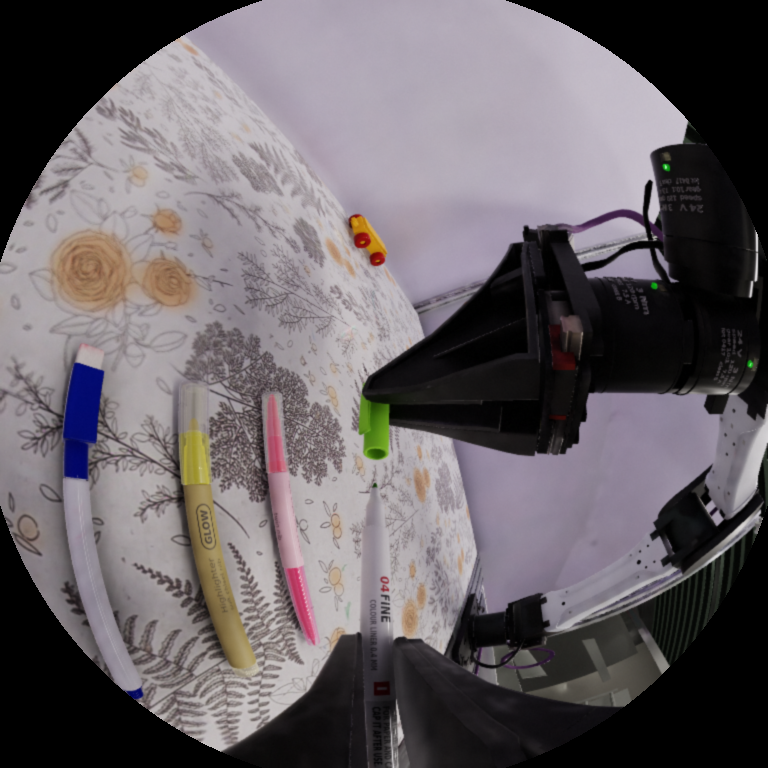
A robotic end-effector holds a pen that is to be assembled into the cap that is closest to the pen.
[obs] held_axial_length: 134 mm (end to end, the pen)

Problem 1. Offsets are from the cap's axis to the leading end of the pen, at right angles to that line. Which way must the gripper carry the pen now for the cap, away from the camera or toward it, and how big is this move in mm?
Toward the camera, 5.9 mm.

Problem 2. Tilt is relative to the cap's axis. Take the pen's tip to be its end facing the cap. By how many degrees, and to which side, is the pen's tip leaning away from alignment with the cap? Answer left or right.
2 degrees, left

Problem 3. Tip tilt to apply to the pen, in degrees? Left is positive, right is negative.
-2°

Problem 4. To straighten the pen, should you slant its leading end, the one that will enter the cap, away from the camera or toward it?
toward

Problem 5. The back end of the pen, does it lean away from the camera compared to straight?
No
